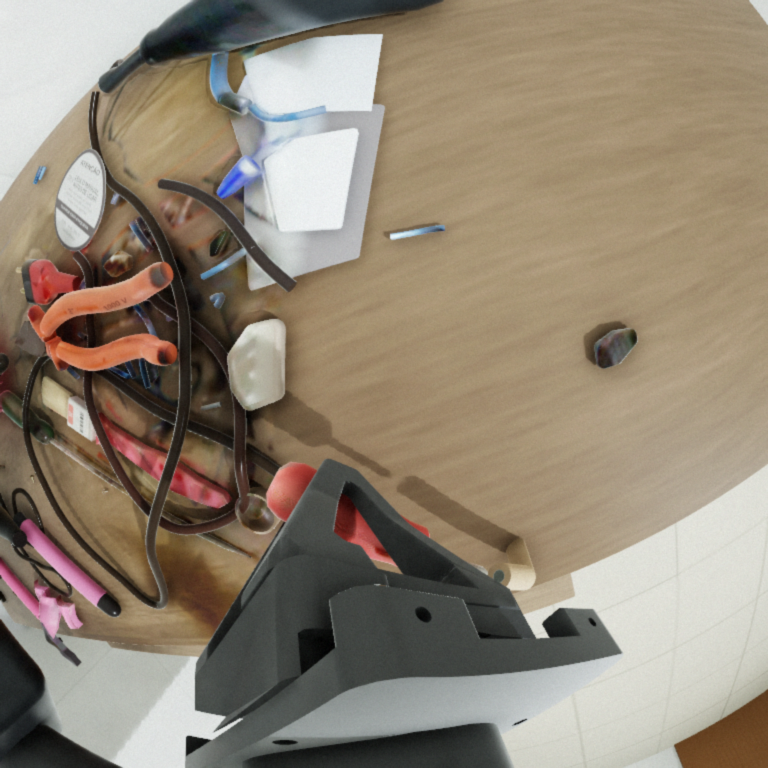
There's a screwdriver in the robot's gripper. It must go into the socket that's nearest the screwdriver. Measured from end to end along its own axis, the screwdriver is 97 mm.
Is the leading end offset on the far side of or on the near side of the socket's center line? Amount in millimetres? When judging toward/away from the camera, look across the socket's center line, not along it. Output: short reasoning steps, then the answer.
Leading end at (486, 573), socket at (498, 576)
Gap along the axis ≈ 5.6 mm
Pushed straight in, it lands at (493, 574)
Its miss has a component of 5.2 px to the far side
Scale that way ≈ 1.92 px/mm
Offset = 5.2 / 1.92 = 2.7 mm
Answer: Far side, 2.7 mm
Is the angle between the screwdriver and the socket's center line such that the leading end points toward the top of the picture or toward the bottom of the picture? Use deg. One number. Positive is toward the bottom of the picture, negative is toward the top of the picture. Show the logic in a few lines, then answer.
Leading end at (486, 573)
50 mm back along its center line: (386, 533)
If it were straight, that would be at (405, 564)
The difference has a component of 29.4 px toward the top of the picture
At about 2.72 px/mm, that's 29.4 / 2.72 = 10.8 mm
Its rear end leans asin(10.8 / 50) = 12° that way, so its leading end points toward the bottom of the picture
Answer: +12
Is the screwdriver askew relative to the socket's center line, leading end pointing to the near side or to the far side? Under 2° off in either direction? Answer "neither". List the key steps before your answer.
If it were straight, the screwdriver would be seen about 33° from end-on
It's seen about 54° from end-on
Its rear end leans 54 - 33 = 21° to the far side, so its leading end points to the near side
Answer: Near side
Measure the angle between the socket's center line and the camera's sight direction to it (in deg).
31°
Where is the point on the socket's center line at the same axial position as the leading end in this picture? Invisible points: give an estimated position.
(492, 575)
